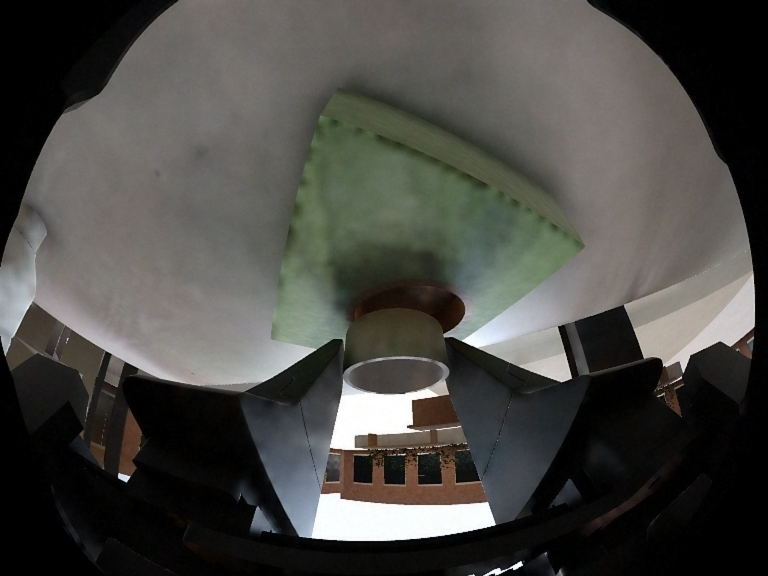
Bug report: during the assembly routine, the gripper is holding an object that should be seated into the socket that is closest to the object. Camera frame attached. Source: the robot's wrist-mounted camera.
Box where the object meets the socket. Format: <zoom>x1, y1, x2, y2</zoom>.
<zoom>270, 210, 490, 430</zoom>
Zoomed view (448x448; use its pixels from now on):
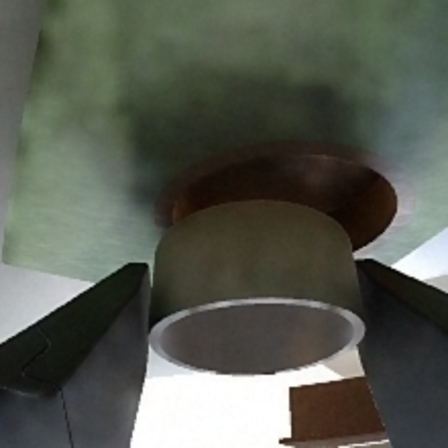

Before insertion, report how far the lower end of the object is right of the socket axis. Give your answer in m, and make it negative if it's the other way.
-0.0063

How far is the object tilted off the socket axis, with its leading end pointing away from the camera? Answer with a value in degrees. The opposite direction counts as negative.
3

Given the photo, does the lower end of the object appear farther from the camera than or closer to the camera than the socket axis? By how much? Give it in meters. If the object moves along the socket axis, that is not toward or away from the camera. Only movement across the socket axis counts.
0.0088 m farther

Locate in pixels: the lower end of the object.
[253, 250]

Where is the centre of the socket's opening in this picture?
[286, 222]

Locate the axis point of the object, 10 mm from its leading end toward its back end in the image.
[255, 297]

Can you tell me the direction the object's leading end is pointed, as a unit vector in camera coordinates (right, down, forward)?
[-0.01, -0.78, 0.63]

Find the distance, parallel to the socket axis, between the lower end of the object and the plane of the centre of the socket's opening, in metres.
0.0011 m

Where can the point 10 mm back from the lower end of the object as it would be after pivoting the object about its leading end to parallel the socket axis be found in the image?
[254, 298]

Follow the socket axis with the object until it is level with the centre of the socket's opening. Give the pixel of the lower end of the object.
[253, 245]
